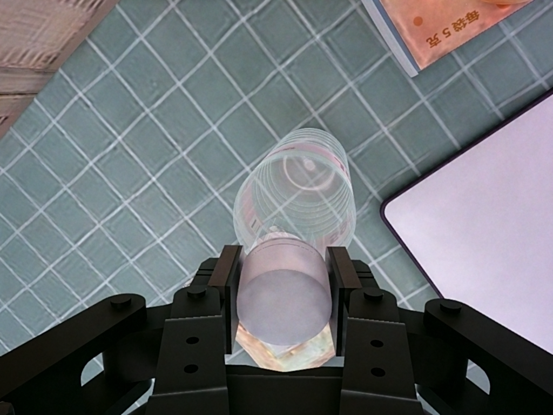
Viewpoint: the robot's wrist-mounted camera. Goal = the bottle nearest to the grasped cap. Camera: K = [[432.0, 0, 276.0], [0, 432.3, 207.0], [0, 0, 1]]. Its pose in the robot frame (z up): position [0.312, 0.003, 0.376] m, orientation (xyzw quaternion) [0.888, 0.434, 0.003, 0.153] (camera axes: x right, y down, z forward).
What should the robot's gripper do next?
Swing the grasped cap's rear end 8 degrees left and 6 degrees closer to the camera, pivoting on its leading end. Move the grasped cap 3 mm left and 2 mm farther from the camera. Then guide it straight on.
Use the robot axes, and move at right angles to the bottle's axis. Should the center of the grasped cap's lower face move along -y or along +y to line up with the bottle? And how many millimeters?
-y, 3 mm
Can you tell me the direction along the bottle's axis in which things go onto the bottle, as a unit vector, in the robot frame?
[0.00, 0.00, -1.00]
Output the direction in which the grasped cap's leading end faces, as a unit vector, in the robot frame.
[-0.17, 0.01, -0.99]
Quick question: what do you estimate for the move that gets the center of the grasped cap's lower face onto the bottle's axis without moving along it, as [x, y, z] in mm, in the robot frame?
[-0.6, -3.4, 0.0]
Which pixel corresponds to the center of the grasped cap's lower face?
[284, 273]
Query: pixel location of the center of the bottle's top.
[280, 263]
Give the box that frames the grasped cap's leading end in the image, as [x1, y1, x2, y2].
[242, 236, 326, 308]
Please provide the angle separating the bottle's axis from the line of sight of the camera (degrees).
24 degrees
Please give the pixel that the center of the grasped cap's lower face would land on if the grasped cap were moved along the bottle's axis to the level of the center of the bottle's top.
[288, 259]
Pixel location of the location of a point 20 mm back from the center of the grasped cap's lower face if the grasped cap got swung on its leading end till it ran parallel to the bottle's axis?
[277, 300]
